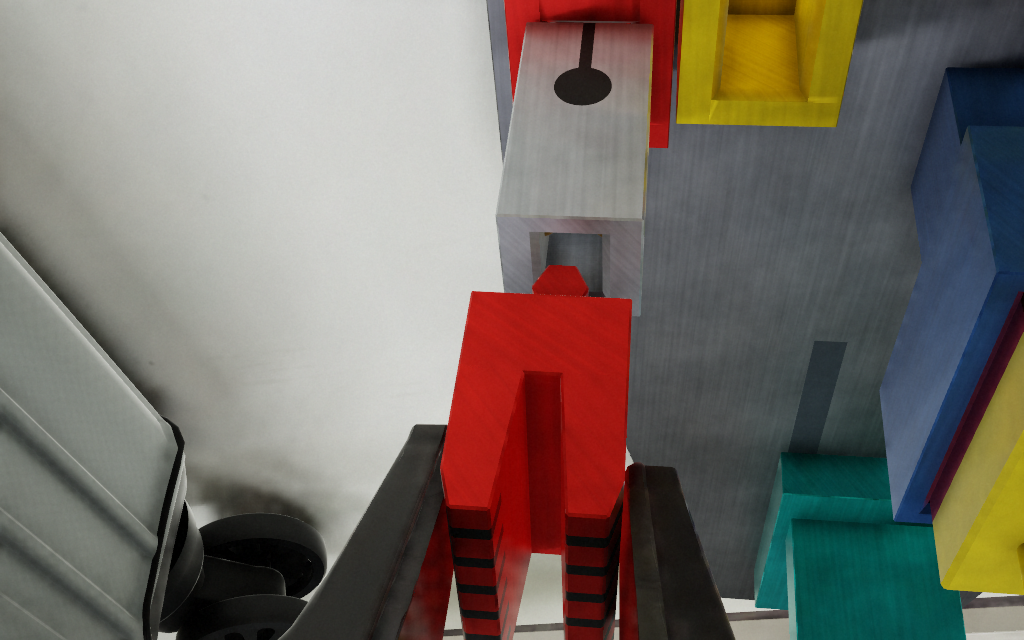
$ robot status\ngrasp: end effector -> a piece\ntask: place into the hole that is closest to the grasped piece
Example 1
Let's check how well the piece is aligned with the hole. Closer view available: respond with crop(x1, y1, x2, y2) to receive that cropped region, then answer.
crop(280, 150, 770, 640)
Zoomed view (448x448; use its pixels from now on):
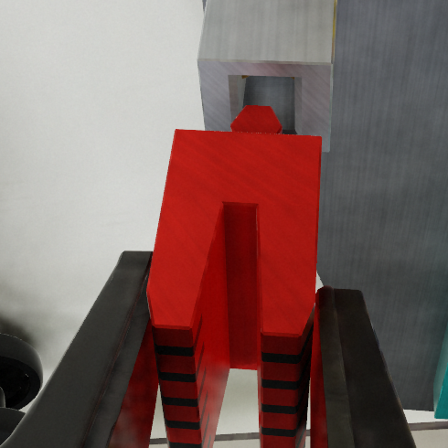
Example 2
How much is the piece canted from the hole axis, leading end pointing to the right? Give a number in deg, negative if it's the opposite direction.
0
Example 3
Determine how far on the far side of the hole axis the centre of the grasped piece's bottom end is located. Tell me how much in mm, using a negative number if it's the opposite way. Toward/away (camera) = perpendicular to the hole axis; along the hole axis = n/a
2
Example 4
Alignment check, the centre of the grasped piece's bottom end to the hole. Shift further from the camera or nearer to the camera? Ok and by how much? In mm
2 mm nearer
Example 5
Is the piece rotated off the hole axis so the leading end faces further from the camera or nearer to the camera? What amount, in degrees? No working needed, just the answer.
5 deg further
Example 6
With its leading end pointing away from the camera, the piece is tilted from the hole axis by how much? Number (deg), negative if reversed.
5
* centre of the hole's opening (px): (265, 108)
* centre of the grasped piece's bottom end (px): (258, 130)
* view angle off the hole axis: 50 deg
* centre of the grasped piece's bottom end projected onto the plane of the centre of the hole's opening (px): (259, 117)
